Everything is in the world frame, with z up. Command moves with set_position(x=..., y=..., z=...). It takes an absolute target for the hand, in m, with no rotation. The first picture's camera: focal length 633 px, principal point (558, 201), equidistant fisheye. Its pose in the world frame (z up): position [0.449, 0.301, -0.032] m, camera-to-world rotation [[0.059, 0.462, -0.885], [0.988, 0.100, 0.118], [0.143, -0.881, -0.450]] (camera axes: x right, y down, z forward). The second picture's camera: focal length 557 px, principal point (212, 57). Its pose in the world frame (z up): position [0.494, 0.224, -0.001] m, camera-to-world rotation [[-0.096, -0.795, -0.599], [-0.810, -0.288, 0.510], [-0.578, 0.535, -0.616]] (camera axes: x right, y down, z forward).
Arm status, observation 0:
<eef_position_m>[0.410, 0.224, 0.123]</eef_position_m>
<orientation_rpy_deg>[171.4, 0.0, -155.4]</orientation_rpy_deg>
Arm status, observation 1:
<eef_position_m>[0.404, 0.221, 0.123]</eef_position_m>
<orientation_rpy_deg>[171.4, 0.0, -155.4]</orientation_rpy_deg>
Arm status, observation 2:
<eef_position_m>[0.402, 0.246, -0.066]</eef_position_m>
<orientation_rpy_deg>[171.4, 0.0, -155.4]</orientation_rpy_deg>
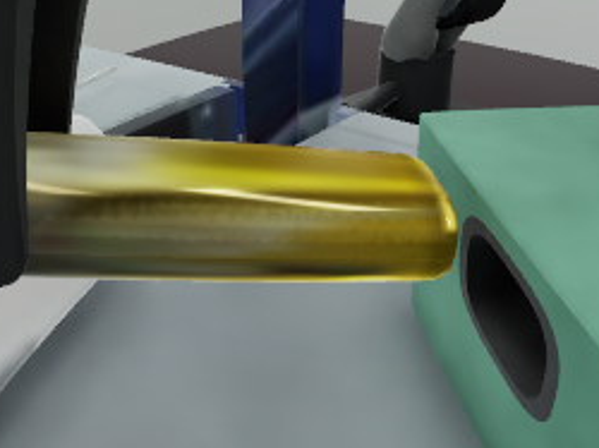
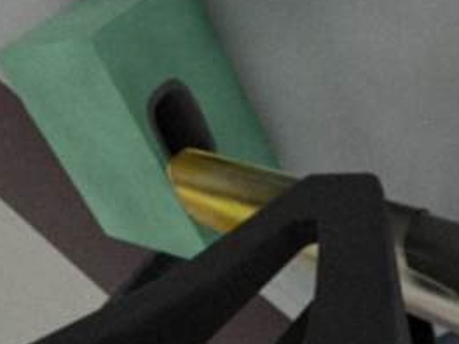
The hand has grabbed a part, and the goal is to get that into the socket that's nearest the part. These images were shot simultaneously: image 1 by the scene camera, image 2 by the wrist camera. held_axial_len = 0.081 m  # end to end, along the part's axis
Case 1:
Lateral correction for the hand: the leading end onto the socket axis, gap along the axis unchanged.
set_position(x=0.410, y=0.249, z=-0.077)
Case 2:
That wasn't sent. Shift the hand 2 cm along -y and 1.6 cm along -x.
set_position(x=0.386, y=0.226, z=-0.066)
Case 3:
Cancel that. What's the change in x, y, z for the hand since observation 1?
[-0.002, 0.025, -0.189]
